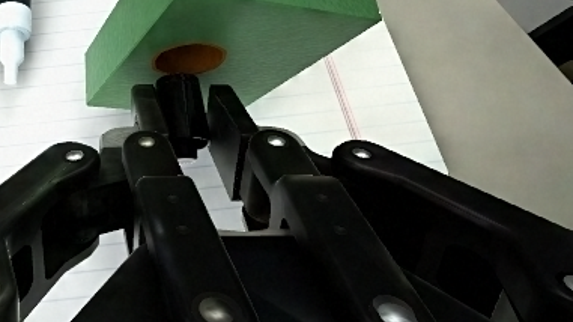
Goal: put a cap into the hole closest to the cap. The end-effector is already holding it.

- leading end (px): (177, 81)
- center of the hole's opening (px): (188, 60)
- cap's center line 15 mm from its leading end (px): (180, 122)
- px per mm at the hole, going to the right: 3.1
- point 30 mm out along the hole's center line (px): (199, 149)
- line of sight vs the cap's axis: 67°
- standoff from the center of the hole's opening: 2.1 mm
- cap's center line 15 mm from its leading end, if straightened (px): (181, 122)
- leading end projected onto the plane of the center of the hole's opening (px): (176, 75)
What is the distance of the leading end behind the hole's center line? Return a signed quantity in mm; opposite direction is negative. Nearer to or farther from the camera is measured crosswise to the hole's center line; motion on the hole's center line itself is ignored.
11.0
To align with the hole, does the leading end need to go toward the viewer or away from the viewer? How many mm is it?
11.0 mm toward
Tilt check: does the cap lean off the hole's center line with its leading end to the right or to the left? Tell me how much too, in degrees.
1° right
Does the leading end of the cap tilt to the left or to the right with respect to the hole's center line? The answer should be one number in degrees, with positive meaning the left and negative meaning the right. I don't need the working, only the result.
-1
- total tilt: 1°
